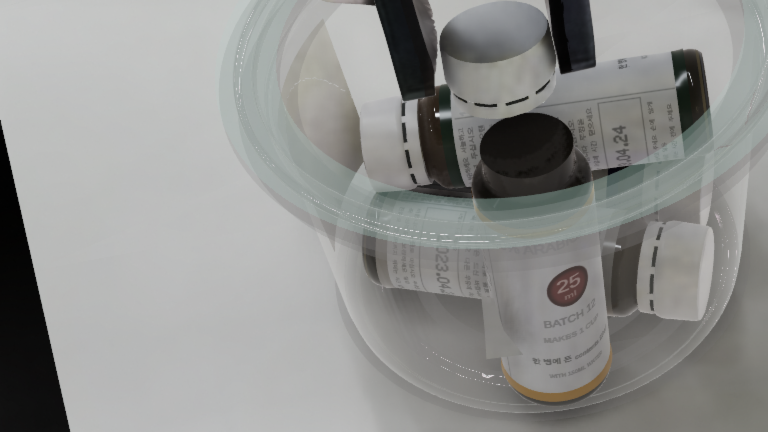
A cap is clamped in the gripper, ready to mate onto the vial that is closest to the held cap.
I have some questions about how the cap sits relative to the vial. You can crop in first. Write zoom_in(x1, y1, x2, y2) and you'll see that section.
zoom_in(400, 0, 640, 240)
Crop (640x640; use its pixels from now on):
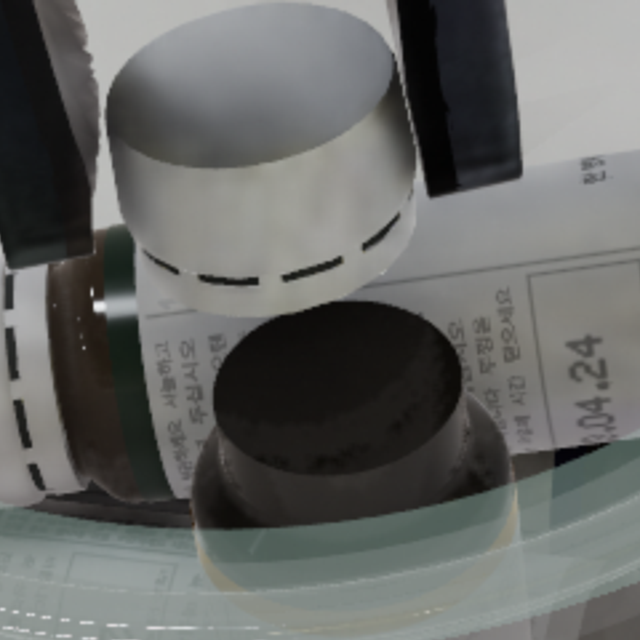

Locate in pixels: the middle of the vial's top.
[336, 386]

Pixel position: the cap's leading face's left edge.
[139, 257]

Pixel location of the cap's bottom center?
[277, 232]

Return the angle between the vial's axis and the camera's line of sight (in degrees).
46°

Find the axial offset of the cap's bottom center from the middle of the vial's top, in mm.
5.1 mm

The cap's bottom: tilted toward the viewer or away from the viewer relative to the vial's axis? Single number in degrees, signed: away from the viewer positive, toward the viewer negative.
-6

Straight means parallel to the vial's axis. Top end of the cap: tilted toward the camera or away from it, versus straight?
Away

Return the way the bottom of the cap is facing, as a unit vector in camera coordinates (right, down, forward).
[0.20, 0.76, 0.62]

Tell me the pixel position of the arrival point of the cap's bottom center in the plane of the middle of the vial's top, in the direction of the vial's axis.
[285, 283]

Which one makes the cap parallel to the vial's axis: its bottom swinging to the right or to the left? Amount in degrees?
Left, 2°

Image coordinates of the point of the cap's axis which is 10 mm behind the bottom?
[256, 121]

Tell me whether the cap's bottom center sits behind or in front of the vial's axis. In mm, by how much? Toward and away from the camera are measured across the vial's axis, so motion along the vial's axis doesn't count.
Behind, 11.8 mm

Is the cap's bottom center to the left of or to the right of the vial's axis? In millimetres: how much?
Left, 2.6 mm

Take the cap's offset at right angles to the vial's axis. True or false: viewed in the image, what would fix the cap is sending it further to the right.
True
